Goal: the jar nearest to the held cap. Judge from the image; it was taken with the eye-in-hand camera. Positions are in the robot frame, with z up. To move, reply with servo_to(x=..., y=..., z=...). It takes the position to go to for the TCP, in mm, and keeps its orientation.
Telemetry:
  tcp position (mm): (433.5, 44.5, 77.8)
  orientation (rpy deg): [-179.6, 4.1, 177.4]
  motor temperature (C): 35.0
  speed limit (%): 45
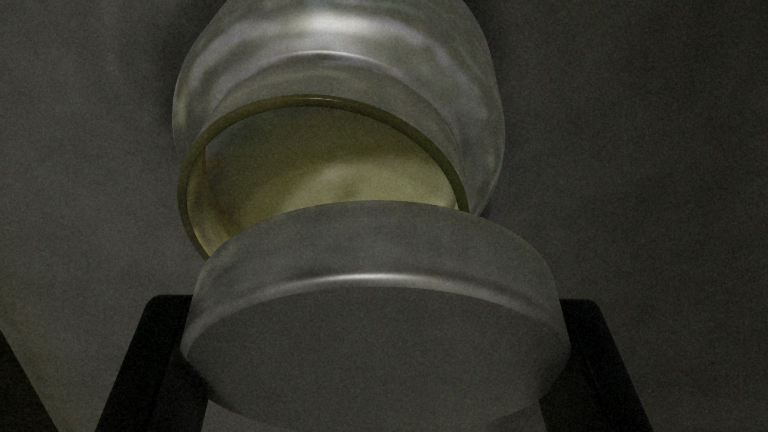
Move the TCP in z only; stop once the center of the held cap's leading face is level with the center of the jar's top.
servo_to(x=433.5, y=44.5, z=60.7)
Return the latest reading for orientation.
[-179.6, 4.1, 177.4]
